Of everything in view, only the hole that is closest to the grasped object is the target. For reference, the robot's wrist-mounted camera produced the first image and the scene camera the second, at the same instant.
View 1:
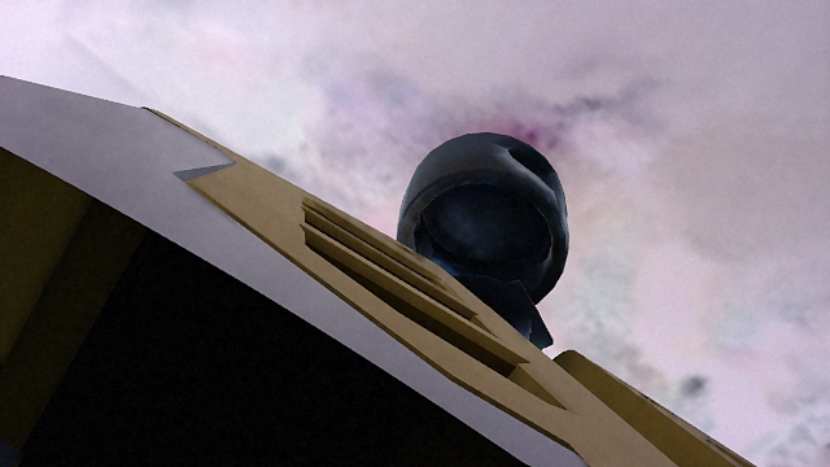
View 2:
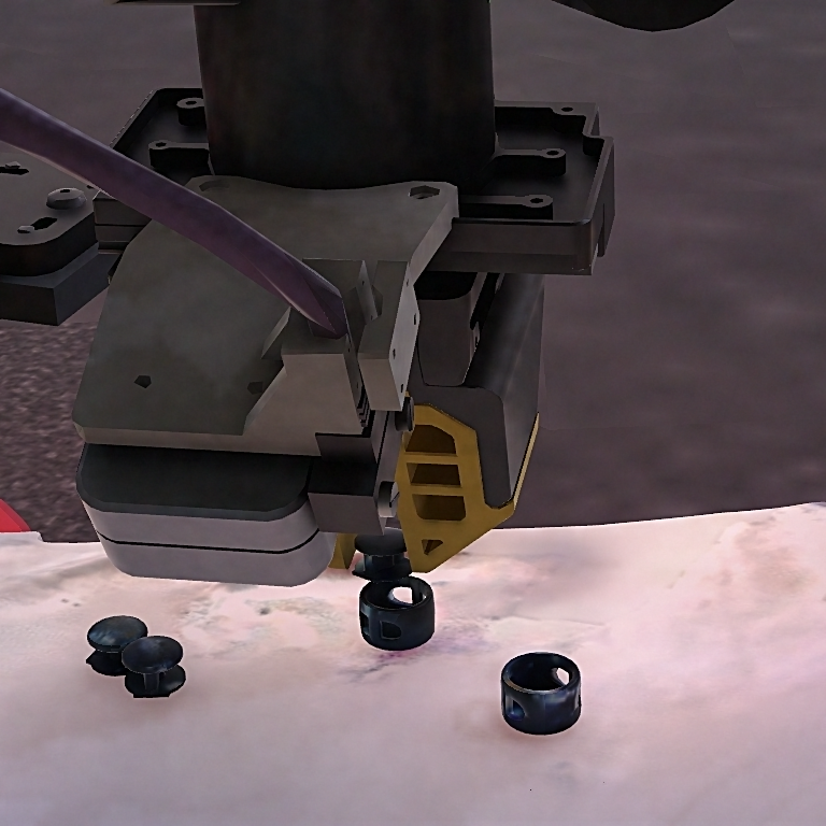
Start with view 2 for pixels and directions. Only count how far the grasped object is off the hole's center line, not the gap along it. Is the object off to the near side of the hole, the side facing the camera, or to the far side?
far
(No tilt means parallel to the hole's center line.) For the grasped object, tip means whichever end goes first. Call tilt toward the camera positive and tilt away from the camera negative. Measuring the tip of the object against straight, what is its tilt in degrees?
+7°
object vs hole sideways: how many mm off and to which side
2.3 mm, left
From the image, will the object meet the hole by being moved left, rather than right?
No
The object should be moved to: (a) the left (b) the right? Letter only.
b
